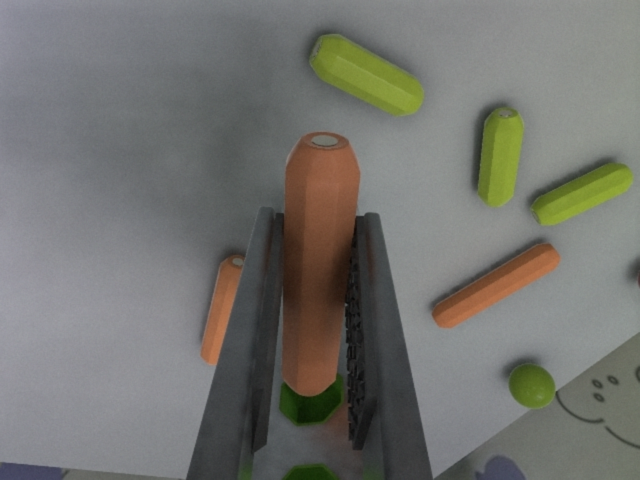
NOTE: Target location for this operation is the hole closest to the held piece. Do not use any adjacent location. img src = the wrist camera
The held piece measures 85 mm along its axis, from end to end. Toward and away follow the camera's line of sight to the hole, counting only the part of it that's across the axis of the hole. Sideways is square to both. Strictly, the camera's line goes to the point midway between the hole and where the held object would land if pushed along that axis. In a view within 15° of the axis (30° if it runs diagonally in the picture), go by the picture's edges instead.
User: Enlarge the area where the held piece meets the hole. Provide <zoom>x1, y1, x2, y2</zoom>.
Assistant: <zoom>130, 170, 410, 450</zoom>
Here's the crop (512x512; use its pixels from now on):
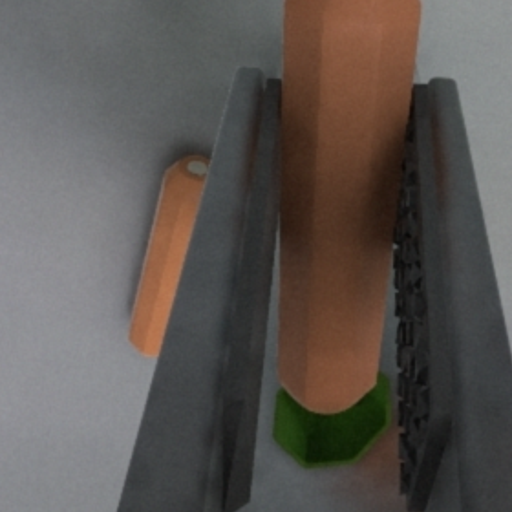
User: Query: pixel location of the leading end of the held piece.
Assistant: (325, 388)
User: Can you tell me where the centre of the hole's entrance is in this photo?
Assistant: (331, 408)
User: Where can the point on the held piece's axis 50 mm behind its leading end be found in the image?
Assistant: (340, 168)
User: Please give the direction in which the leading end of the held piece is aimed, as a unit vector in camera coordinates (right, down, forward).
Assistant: [-0.06, 0.82, 0.57]
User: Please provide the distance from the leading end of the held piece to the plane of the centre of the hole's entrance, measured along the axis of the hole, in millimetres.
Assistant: 4 mm
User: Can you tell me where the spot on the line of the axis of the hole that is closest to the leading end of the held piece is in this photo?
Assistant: (325, 396)
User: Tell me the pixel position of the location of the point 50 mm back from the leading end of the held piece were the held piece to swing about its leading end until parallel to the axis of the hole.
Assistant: (231, 205)
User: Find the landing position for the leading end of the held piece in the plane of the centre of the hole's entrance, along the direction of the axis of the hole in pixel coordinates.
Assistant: (331, 400)
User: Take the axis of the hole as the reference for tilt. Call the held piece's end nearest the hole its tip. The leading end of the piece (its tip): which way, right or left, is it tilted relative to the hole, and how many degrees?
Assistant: Left, 19°
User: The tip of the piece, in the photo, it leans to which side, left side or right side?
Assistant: left
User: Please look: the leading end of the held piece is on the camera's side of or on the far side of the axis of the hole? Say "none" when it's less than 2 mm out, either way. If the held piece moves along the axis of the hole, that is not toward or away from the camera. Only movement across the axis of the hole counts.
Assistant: none
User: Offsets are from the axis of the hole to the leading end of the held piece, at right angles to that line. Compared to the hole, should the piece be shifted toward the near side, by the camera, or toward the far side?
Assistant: Toward the near side, 1 mm.
